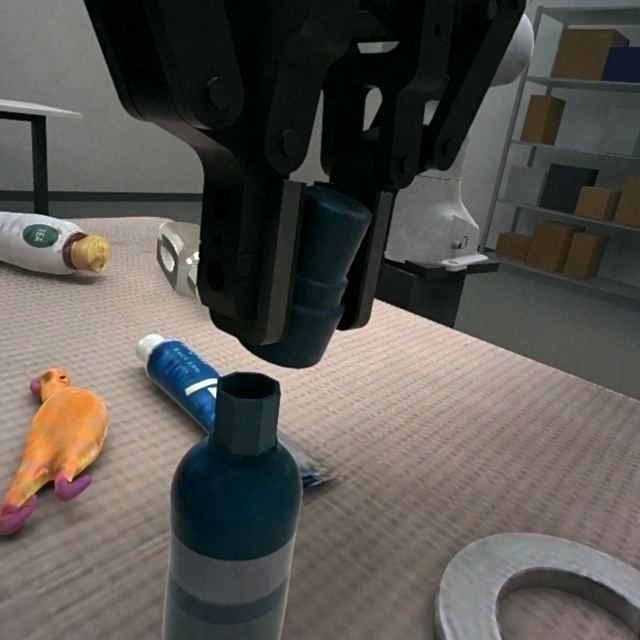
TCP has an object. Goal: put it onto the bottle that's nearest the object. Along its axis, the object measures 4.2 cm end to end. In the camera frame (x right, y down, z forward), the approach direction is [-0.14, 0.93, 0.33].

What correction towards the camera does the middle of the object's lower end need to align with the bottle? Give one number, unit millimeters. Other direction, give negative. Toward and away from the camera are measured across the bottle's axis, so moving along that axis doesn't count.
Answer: -3.1
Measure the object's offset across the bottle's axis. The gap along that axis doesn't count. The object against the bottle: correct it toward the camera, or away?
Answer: away
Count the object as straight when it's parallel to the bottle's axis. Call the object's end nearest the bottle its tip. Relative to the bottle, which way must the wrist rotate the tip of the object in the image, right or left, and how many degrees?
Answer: Right, 12 degrees
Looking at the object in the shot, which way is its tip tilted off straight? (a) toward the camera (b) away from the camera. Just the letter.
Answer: b
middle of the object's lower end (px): (278, 342)
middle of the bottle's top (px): (249, 385)
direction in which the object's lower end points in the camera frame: [-0.35, 0.82, 0.45]
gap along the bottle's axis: 15.2 mm
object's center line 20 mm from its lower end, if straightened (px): (287, 270)
